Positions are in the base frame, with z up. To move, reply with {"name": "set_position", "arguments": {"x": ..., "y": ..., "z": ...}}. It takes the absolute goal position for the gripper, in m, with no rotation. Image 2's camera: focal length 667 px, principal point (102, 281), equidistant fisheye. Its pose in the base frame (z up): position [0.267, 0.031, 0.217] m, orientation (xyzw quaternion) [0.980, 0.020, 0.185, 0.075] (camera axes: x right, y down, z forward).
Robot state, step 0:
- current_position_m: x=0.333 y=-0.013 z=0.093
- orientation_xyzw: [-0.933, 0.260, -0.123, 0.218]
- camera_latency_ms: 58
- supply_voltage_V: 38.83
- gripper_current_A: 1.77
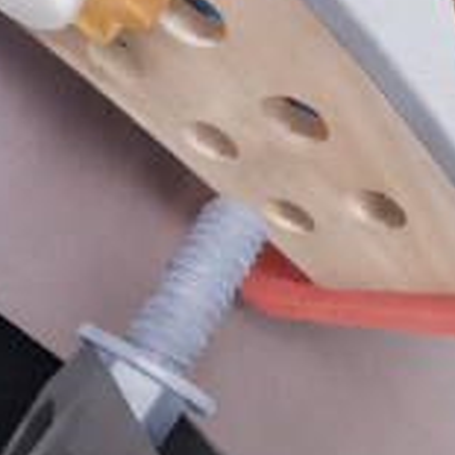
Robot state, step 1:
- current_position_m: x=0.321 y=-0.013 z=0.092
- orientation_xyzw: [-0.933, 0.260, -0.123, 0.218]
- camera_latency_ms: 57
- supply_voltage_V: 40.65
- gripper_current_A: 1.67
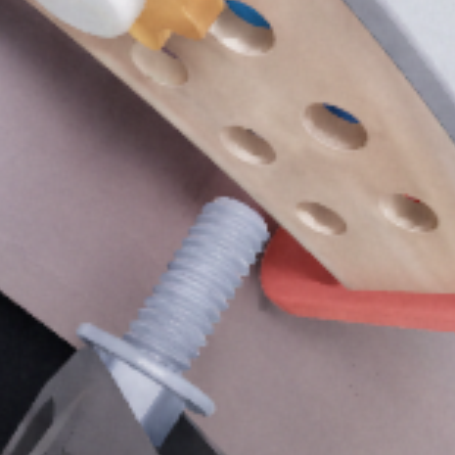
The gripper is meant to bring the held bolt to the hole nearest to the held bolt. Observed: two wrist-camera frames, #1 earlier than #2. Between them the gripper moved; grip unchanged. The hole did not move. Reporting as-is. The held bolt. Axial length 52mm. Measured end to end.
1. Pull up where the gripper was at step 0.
x=0.333 y=-0.013 z=0.093
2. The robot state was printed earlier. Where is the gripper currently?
x=0.321 y=-0.013 z=0.092
